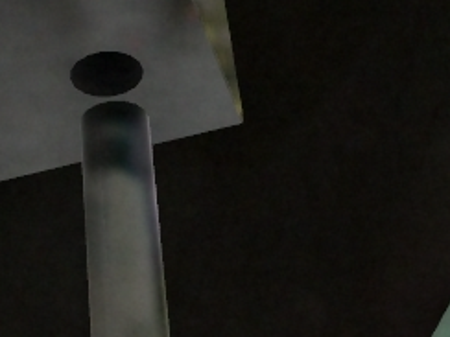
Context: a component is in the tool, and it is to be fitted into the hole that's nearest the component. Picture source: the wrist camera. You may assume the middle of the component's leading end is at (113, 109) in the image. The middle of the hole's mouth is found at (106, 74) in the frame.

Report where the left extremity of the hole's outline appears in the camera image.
(69, 77)
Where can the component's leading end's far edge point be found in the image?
(114, 126)
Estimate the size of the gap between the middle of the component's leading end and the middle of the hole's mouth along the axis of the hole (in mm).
3.1
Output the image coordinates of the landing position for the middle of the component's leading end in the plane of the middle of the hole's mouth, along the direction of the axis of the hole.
(112, 91)
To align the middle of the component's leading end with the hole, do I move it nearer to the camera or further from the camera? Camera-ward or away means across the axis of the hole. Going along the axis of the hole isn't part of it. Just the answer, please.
Nearer
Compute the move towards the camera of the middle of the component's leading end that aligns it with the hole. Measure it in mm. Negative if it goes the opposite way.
3.7
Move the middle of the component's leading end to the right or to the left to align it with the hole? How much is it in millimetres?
0.5 mm left
